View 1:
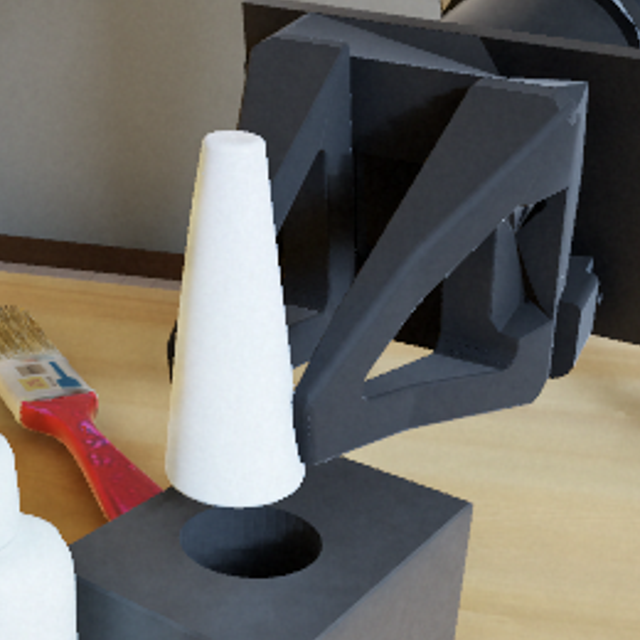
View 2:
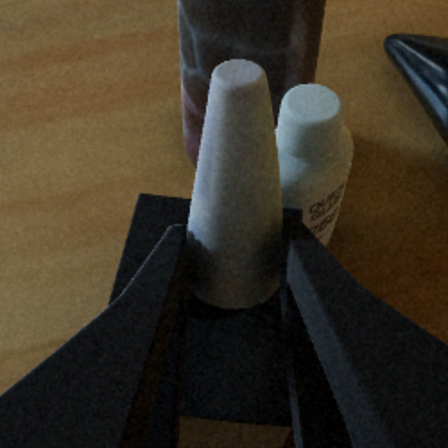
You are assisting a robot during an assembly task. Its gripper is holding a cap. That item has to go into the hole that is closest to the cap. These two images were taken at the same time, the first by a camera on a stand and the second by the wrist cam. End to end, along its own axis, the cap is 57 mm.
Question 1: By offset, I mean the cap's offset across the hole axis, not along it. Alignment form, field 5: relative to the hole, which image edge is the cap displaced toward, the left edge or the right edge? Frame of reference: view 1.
Left edge
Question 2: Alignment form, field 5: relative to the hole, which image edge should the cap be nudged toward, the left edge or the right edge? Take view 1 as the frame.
Right edge
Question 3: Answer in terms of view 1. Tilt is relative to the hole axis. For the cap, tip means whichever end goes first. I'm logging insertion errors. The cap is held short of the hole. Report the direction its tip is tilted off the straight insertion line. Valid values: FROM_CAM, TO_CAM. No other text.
FROM_CAM
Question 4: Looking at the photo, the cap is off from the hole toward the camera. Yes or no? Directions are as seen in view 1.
No
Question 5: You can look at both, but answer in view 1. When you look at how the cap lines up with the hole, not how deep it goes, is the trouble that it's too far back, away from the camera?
Yes
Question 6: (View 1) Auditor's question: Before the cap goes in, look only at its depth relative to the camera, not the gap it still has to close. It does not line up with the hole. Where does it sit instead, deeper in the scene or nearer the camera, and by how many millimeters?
Deeper in the scene, 5.2 mm
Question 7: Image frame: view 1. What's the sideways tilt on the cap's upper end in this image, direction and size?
Left, 1.9°
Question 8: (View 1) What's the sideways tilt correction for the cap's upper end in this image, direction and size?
Right, 1.9°
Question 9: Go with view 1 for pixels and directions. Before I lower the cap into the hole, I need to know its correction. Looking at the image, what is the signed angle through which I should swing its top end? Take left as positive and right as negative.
-1.9°
